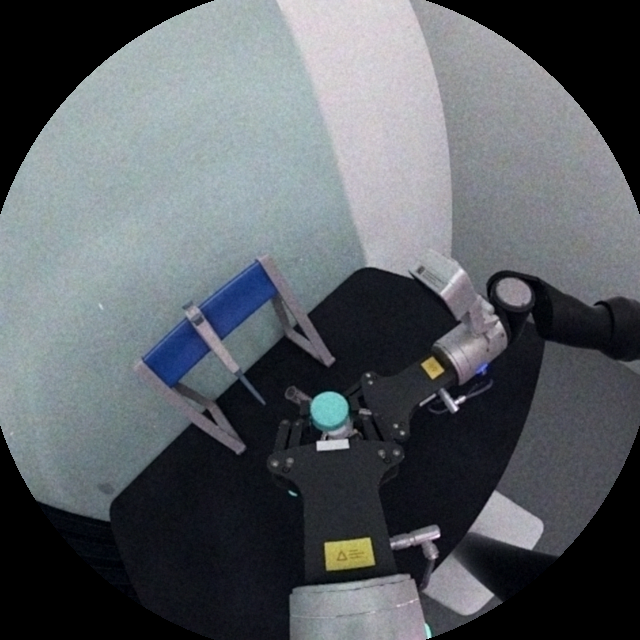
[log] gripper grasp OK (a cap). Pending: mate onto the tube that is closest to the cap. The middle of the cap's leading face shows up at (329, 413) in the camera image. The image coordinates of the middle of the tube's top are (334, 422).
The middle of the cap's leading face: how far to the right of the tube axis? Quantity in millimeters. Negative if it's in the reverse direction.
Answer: 2.5
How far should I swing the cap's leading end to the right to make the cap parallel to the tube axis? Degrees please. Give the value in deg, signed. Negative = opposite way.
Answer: 14
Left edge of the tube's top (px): (320, 424)
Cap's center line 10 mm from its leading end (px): (329, 410)
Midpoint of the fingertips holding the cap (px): (328, 401)
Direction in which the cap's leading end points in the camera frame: [0.03, 0.69, 0.73]
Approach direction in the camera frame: [0.28, 0.67, 0.68]
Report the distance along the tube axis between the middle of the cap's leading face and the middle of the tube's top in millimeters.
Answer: Can't tell exactly from this far: probably 14 to 39 mm. A closer look would settle it.
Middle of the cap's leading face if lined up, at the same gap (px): (326, 412)
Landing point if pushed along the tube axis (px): (336, 424)
